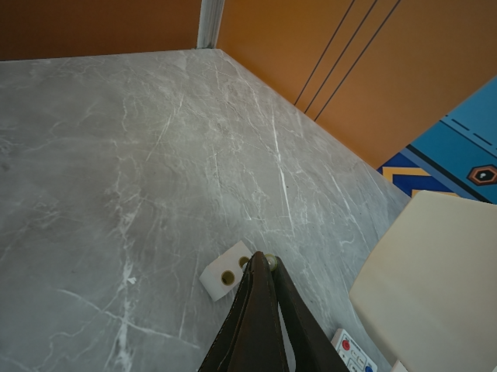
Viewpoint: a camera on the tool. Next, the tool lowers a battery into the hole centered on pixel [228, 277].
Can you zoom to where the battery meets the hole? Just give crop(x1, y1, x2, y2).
crop(180, 220, 280, 320)
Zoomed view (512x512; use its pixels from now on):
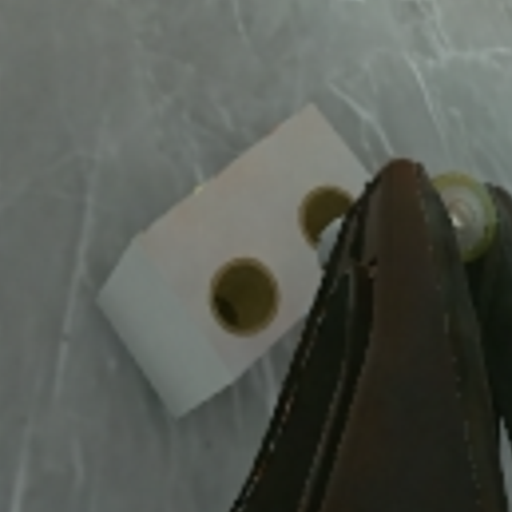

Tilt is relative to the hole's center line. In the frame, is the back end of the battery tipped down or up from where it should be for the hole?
down

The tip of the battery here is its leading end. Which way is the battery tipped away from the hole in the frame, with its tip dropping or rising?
rising

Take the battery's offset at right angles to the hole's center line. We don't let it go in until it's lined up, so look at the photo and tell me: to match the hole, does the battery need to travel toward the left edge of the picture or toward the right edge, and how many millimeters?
Toward the left edge, 8 mm

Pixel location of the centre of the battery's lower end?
(347, 253)

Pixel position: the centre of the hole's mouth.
(244, 296)

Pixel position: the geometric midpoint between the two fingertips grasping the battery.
(427, 211)

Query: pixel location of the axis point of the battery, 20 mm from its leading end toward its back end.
(392, 238)

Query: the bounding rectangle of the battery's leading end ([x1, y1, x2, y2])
[315, 218, 378, 290]

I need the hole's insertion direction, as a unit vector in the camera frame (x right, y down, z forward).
[-0.32, 0.57, 0.75]

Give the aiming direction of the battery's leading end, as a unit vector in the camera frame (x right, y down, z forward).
[-0.31, 0.46, 0.83]

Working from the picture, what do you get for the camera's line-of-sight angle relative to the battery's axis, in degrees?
18.9 degrees

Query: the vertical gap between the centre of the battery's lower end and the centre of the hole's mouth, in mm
33 mm

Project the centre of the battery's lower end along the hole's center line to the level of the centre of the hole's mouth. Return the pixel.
(288, 300)

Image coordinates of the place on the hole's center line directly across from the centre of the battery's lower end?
(297, 247)
